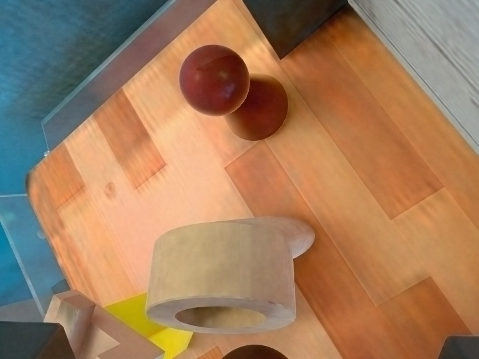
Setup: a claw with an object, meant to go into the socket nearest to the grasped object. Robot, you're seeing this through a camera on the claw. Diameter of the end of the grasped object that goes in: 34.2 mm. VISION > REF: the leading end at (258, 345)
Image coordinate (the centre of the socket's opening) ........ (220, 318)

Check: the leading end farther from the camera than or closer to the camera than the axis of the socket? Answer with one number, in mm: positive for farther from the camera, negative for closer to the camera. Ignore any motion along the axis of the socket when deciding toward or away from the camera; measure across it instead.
-5.1
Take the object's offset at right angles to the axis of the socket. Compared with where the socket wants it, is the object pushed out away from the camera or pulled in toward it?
Pulled in
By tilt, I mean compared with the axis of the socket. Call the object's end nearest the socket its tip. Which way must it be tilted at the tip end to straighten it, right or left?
left
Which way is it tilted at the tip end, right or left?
right
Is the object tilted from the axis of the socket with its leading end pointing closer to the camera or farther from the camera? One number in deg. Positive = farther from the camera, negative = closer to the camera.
1
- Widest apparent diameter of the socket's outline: 91 px
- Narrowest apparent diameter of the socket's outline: 22 px
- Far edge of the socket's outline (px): (222, 328)
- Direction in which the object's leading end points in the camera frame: [0.10, -0.84, 0.54]
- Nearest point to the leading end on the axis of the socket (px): (219, 347)
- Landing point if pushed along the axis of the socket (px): (258, 315)
